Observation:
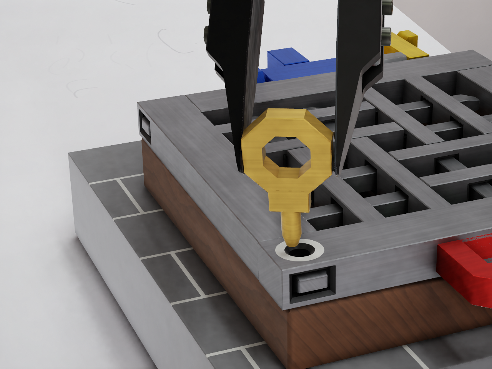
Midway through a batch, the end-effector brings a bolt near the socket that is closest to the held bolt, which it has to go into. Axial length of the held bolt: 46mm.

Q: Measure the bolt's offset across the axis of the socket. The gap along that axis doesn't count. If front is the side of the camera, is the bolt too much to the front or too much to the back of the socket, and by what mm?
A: Too much to the front, 3 mm.

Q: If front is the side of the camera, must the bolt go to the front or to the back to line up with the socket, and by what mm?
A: To the back, 3 mm.

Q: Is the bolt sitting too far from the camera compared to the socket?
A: No

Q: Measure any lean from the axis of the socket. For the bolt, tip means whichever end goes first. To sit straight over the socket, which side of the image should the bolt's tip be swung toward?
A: Left

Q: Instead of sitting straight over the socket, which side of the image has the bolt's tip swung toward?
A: Right

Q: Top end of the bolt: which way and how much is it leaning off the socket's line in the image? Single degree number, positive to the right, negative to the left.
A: -2°

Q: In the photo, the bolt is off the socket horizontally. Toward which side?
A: The left side

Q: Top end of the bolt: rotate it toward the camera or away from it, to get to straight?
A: Away
